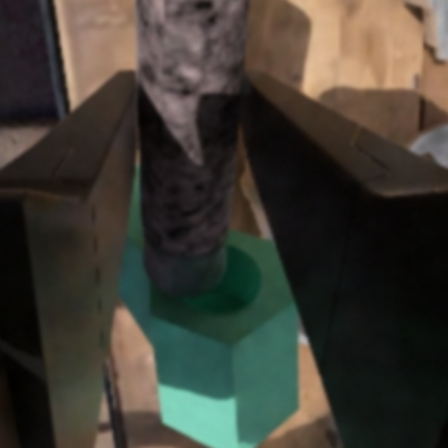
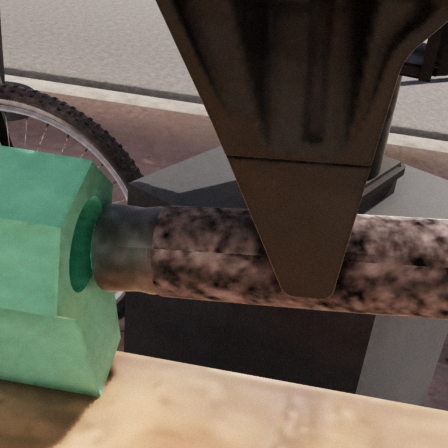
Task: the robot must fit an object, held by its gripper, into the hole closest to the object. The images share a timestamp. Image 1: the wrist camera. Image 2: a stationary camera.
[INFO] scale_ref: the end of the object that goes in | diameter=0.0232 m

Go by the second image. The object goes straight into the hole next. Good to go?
No. Tilt the object's back end 5 degrees toward the bottom of the picture and 7 degrees to the far side, pivoting on its leading end. Move the object 9 mm to the near side. Then push it straight in.
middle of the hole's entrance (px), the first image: (216, 275)
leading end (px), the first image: (183, 262)
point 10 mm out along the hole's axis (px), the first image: (214, 244)
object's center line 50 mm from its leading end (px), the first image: (187, 106)
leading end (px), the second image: (106, 246)
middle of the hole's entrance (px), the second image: (87, 244)
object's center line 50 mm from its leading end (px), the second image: (300, 260)
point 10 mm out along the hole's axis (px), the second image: (127, 250)
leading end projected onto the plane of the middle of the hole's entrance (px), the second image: (97, 245)
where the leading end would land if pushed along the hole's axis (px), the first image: (184, 268)
